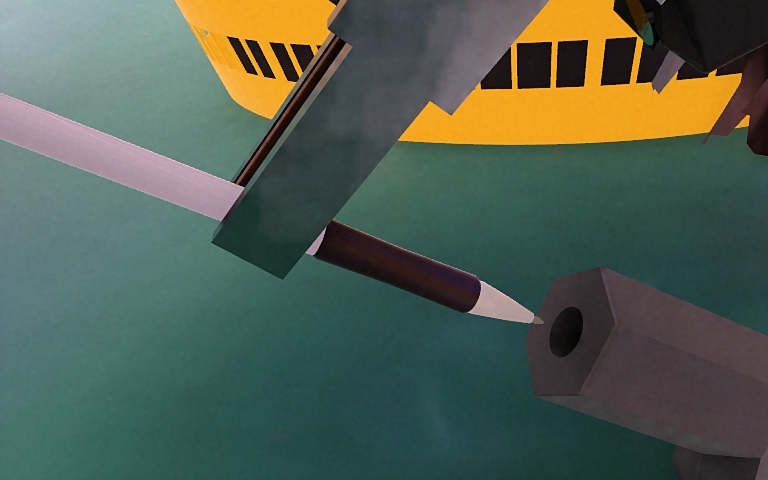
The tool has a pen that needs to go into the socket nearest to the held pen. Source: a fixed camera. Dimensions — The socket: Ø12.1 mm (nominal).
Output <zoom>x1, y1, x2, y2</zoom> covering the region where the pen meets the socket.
<zoom>400, 200, 600, 400</zoom>
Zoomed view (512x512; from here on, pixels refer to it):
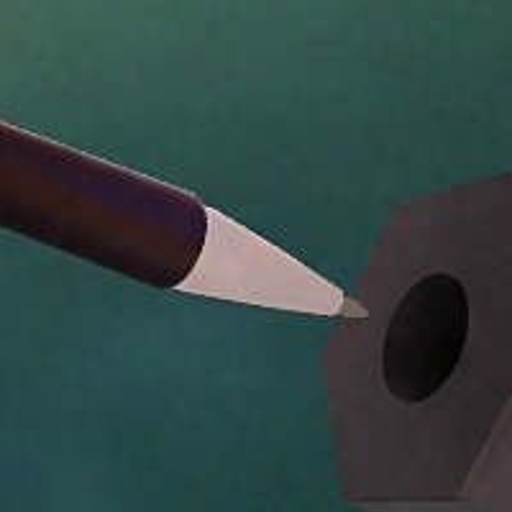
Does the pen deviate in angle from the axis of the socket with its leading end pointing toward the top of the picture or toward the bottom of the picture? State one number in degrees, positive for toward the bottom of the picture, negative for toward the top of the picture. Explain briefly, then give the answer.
Leading end at (366, 314)
30 mm back along its center line: (85, 207)
If it were straight, that would be at (83, 207)
The difference has a component of 0.3 px toward the top of the picture
At about 11.39 px/mm, that's 0.3 / 11.39 = 0.0 mm
Its back end leans asin(0.0 / 30) = 0° that way
Answer: 0
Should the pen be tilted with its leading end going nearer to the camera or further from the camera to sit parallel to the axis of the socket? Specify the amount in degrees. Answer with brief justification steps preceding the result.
Leading end at (366, 314)
30 mm back along its center line: (85, 207)
If it were straight, that would be at (83, 207)
The difference has a component of 1.5 px nearer to the camera
At about 4.2 px/mm, that's 1.5 / 4.2 = 0.4 mm
Its back end leans asin(0.4 / 30) = 1° that way, so its leading end points further from the camera
Answer: Nearer, 1°
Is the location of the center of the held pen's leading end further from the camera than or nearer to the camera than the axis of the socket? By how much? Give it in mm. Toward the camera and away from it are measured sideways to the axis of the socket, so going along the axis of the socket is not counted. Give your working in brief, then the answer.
Leading end at (366, 314), socket at (424, 337)
Gap along the axis ≈ 1.9 mm
Pushed straight in, it lands at (383, 320)
Its miss has a component of 44.0 px further from the camera
Scale that way ≈ 6.11 px/mm
Offset = 44.0 / 6.11 = 7.2 mm
Answer: Further, 7.2 mm
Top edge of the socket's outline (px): (447, 273)
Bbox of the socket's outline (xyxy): [382, 272, 468, 402]
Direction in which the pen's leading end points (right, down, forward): [0.89, 0.35, 0.29]
